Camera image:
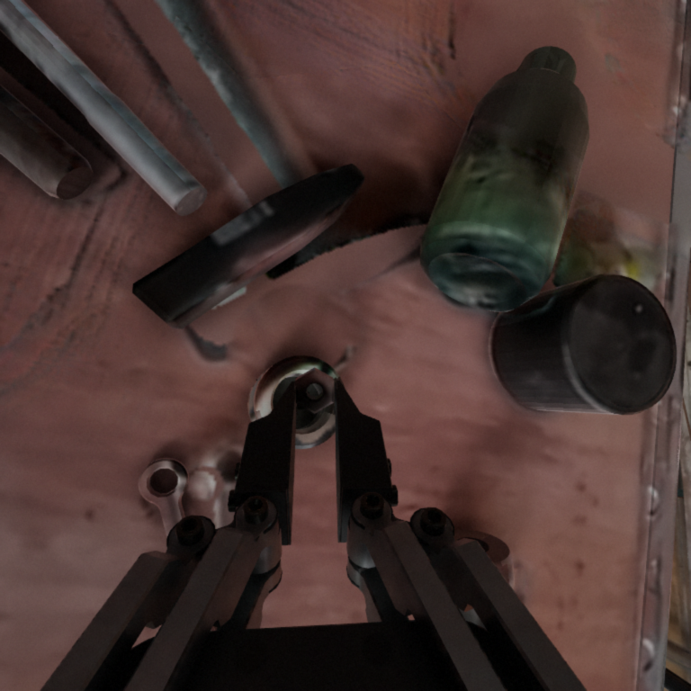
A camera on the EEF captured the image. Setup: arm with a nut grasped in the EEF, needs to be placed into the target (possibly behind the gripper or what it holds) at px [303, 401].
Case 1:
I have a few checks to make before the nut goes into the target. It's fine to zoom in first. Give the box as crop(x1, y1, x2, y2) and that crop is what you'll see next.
crop(220, 300, 390, 470)
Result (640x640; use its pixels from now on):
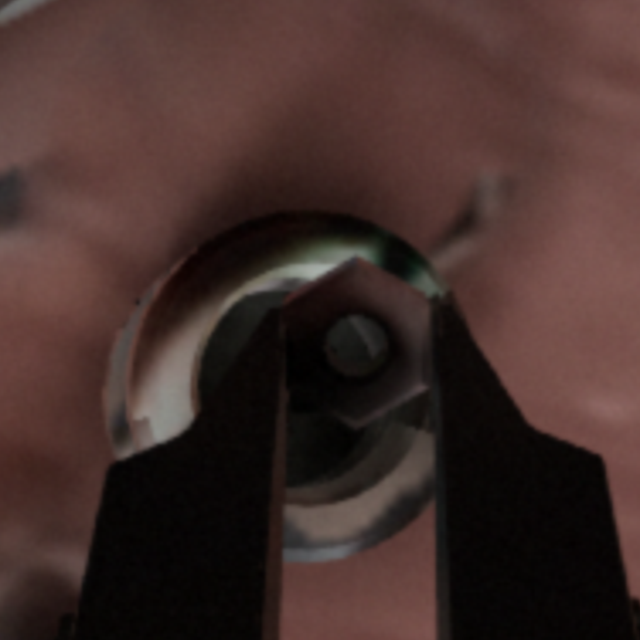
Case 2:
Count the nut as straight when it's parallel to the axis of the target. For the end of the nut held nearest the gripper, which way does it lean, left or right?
left
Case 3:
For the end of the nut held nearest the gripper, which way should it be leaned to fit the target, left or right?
right
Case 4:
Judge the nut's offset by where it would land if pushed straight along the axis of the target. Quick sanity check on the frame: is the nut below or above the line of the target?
Above
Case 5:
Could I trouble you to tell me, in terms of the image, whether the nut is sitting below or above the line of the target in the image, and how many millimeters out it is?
Above, 5.3 mm
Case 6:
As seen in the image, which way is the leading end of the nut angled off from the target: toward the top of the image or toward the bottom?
top
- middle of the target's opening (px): (313, 383)
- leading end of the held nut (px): (356, 332)
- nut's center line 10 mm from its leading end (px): (356, 347)
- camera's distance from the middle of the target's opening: 16.5 cm
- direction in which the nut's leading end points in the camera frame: [-0.07, -0.03, 1.00]
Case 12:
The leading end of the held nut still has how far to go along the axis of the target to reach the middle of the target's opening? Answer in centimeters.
Can't tell exactly from nearly end-on: about 0.40 to 2.10 cm. A look from the side would settle it.
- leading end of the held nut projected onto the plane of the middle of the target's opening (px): (334, 334)
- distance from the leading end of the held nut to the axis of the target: 0.58 cm
